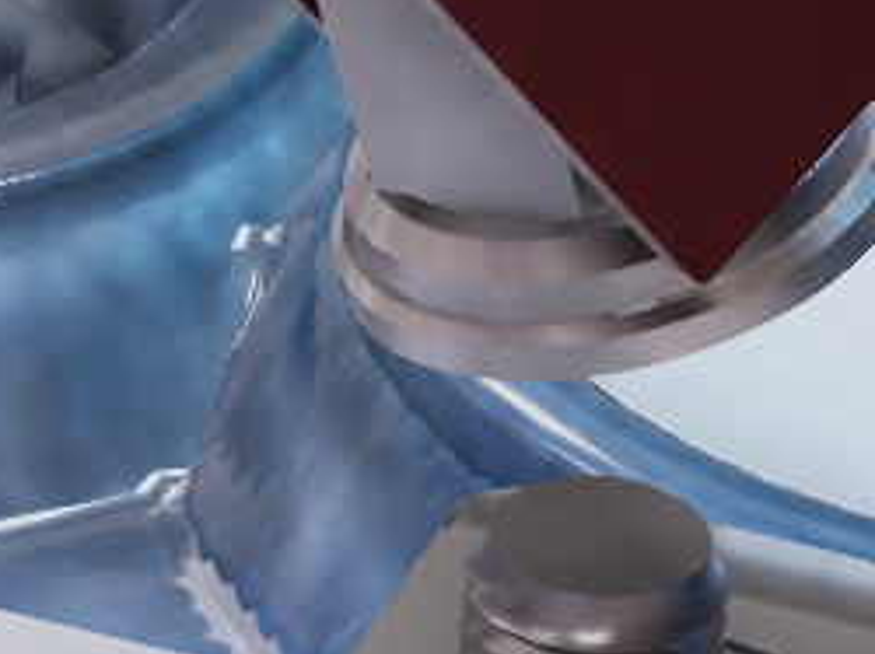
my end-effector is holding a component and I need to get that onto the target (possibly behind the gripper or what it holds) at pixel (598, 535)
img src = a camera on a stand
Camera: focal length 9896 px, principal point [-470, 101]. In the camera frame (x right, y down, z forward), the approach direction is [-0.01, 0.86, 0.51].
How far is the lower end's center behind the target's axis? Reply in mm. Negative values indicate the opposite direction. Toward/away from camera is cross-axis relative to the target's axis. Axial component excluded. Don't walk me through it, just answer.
0.0
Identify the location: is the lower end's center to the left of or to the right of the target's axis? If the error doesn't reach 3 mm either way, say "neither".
neither
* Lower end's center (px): [625, 210]
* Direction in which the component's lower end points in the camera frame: [0.29, 0.83, 0.48]
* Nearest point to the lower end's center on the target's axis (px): [622, 209]
